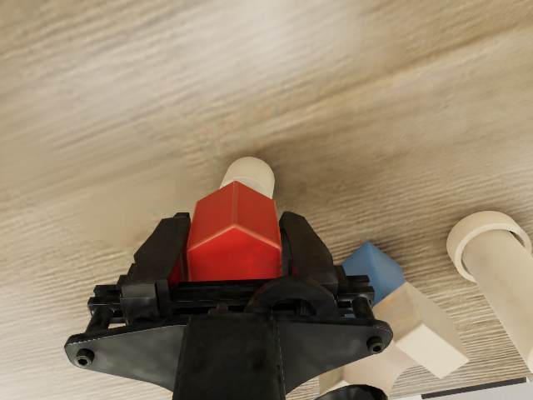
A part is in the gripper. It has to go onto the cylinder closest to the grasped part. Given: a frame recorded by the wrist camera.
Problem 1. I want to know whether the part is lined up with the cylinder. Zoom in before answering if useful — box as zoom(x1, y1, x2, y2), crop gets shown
zoom(150, 130, 320, 300)
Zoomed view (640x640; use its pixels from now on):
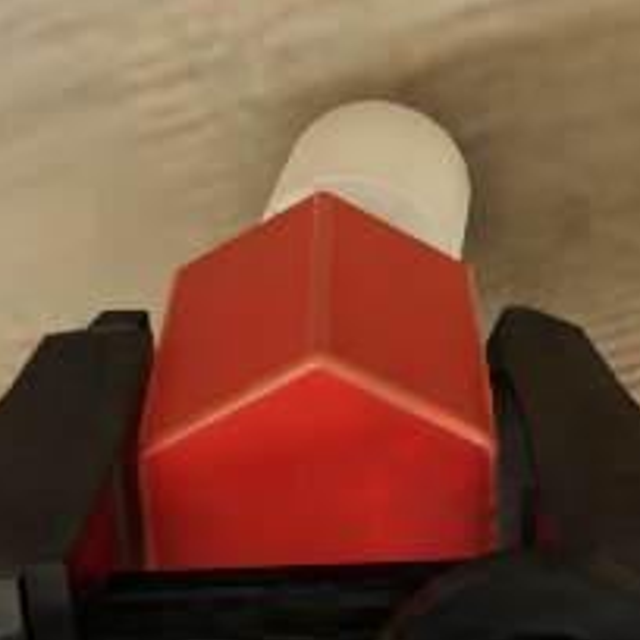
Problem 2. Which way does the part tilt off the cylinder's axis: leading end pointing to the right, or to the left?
left
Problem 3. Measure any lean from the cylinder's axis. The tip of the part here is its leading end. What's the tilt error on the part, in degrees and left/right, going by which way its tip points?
8° left
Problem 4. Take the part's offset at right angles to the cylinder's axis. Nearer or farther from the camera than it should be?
farther
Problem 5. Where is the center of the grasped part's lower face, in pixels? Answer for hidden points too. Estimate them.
(326, 340)
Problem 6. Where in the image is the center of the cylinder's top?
(351, 273)
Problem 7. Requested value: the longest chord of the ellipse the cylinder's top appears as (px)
210
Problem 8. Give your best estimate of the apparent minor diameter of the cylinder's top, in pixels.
184
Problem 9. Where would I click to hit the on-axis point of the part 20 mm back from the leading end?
(324, 427)
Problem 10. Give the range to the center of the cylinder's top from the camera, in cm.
20.6 cm
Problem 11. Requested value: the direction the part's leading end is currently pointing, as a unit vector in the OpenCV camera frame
[-0.06, -0.47, 0.88]
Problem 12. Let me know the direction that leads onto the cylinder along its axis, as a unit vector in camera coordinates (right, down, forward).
[0.08, -0.44, 0.89]
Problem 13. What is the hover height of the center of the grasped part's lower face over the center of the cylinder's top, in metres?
0.0121
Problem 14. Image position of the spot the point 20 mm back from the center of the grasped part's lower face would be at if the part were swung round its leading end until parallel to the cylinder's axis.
(300, 422)
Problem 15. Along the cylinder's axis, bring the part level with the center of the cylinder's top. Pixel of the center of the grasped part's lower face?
(339, 297)
